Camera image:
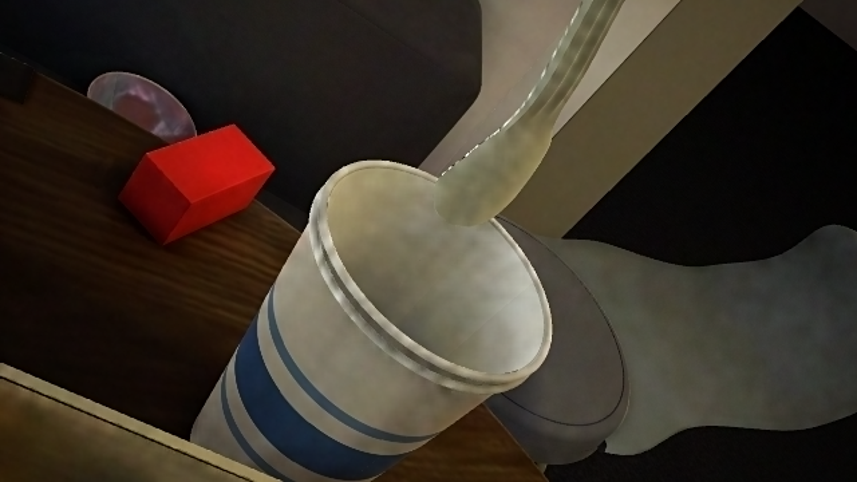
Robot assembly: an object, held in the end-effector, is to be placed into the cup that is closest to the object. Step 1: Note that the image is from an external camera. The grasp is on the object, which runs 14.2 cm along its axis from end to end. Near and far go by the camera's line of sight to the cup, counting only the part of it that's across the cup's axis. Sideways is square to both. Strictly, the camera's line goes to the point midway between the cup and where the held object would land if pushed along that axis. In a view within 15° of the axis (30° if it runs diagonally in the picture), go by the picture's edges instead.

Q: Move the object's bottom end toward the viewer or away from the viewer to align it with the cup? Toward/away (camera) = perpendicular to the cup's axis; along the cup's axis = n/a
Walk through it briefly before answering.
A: Bottom at [472, 224], cup at [442, 262]
Gap along the axis ≈ 19.5 mm
Pushed straight in, it lands at [435, 264]
Its miss has a component of 6.3 px toward the viewer
Scale that way ≈ 1.72 px/mm
Offset = 6.3 / 1.72 = 3.7 mm
Answer: away
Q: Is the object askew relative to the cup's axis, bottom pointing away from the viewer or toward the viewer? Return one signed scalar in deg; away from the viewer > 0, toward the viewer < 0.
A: 22
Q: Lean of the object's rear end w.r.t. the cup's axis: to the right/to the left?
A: left
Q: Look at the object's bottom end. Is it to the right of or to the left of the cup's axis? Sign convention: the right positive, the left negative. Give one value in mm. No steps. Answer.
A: -1.2
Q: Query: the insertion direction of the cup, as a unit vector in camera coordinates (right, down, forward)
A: [-0.57, 0.63, 0.53]
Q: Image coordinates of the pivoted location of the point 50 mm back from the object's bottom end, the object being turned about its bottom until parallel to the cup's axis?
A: [579, 108]
